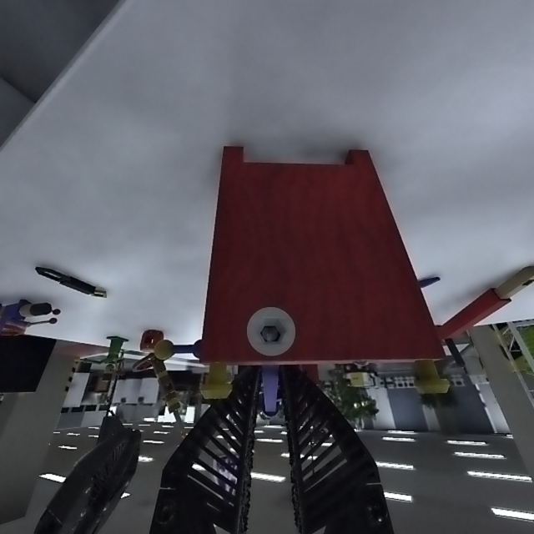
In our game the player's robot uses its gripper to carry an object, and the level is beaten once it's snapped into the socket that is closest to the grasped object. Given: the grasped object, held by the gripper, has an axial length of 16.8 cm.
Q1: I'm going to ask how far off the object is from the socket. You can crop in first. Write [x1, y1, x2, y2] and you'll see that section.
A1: [220, 280, 320, 380]
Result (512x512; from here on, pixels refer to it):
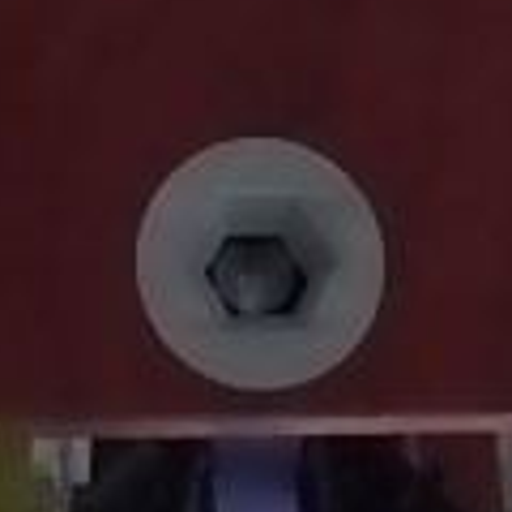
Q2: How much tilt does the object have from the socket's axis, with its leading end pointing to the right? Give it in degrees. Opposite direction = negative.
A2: -6
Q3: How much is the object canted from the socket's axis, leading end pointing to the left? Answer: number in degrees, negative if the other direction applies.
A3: 6
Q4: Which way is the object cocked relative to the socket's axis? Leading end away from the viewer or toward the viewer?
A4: Away
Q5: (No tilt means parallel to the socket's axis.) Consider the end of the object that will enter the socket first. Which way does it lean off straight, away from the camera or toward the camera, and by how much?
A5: Away from the camera, 10°
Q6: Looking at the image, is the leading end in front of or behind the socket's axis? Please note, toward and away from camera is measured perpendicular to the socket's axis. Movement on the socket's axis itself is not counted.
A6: Behind
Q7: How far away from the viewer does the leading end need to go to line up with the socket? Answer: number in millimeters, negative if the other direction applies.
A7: -4.6
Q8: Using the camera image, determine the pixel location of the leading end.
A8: (253, 222)
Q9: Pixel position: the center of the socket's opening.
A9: (253, 287)
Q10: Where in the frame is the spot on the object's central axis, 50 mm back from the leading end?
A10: (255, 458)
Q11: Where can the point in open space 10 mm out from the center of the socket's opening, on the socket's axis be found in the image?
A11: (246, 319)
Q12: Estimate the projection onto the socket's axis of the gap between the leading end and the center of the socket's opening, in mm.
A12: 1.4 mm
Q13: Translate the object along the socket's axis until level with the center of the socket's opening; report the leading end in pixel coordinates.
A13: (254, 216)
